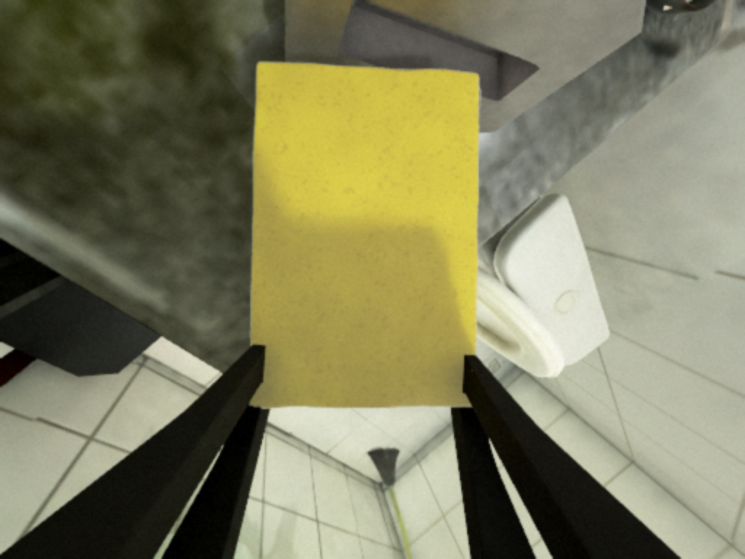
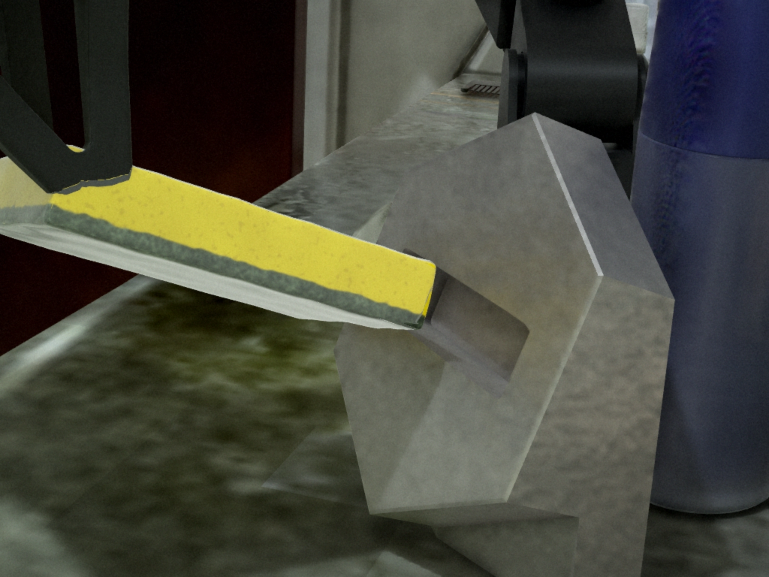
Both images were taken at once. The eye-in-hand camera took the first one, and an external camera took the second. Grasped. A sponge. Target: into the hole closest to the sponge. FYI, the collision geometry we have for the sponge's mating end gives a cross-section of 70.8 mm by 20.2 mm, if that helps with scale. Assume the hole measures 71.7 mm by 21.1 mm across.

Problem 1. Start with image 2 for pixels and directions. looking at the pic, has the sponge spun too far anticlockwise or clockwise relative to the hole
anticlockwise

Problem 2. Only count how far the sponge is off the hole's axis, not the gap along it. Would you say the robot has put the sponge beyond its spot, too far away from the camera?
Yes

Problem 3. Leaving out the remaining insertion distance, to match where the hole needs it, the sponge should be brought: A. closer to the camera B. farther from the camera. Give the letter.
A
